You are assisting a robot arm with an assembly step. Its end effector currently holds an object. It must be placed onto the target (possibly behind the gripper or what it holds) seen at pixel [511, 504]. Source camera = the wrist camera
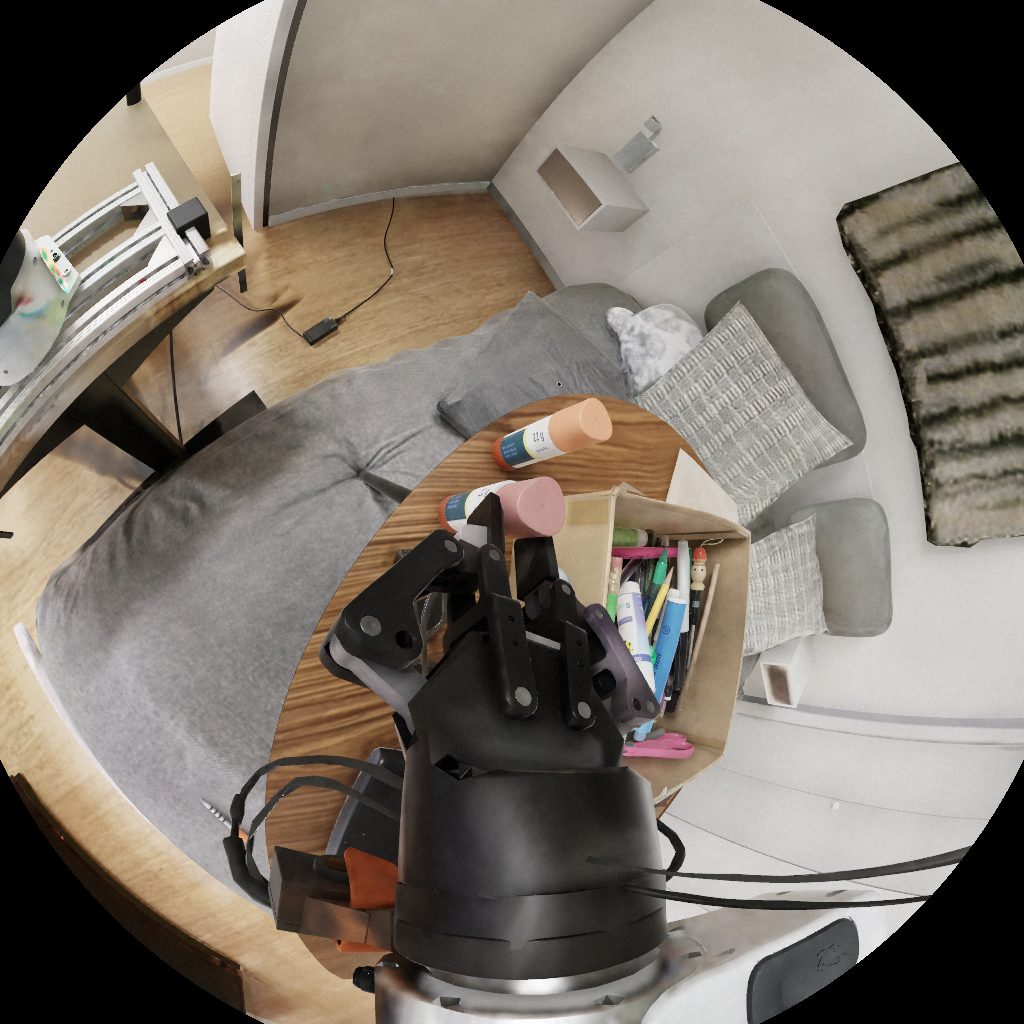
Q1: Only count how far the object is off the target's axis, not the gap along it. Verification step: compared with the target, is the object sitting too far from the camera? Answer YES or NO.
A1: NO
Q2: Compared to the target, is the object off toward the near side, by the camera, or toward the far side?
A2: Toward the near side, 10.6 mm.
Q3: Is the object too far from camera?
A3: No
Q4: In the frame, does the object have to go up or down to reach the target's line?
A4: It has to go up in the frame.
